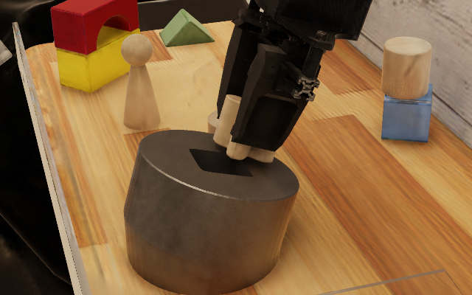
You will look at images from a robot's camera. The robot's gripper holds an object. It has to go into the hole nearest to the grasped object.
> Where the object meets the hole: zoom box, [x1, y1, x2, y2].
[160, 100, 330, 270]
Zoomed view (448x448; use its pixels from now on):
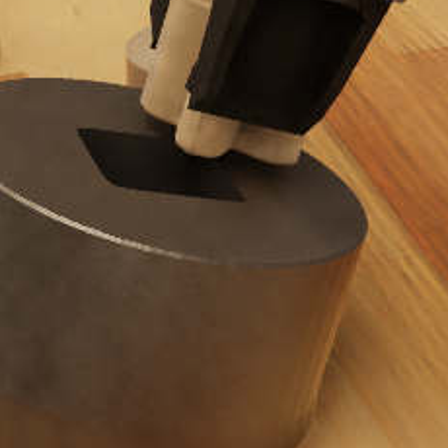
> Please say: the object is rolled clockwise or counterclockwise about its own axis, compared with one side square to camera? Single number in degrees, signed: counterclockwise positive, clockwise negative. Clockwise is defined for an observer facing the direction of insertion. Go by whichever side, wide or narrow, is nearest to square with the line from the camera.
32
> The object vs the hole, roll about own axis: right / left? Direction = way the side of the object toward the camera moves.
Right
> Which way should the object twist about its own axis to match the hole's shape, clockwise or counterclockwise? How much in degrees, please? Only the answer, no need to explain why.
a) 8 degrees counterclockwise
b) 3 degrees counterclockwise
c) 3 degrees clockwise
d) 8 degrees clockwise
d
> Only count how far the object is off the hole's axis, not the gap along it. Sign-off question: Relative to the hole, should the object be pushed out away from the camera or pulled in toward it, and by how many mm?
In toward the camera, 18 mm
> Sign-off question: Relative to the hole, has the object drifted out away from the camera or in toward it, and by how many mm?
Out away from the camera, 18 mm
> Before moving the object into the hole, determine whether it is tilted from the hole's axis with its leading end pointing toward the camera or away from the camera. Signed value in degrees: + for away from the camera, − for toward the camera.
0
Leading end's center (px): (215, 135)
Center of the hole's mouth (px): (159, 164)
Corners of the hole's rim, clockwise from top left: (72, 125), (204, 143), (249, 204), (109, 186)
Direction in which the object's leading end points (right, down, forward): [-0.28, 0.90, 0.32]
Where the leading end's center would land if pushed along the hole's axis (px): (212, 144)
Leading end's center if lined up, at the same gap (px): (162, 153)
